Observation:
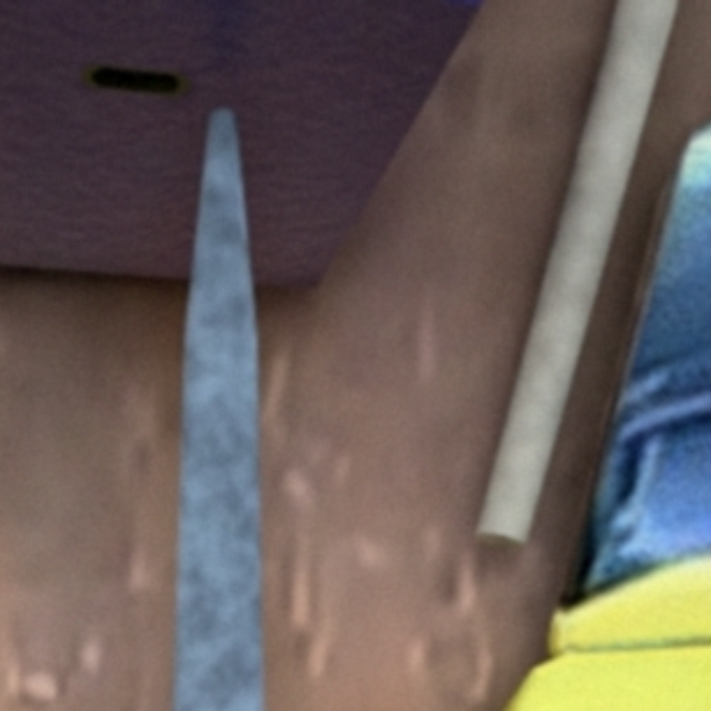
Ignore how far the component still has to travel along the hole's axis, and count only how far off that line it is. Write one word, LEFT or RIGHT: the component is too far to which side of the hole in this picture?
RIGHT
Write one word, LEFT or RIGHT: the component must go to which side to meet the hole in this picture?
LEFT
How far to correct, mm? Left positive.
6 mm
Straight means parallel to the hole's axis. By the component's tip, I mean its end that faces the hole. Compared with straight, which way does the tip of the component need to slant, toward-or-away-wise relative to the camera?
Toward the camera
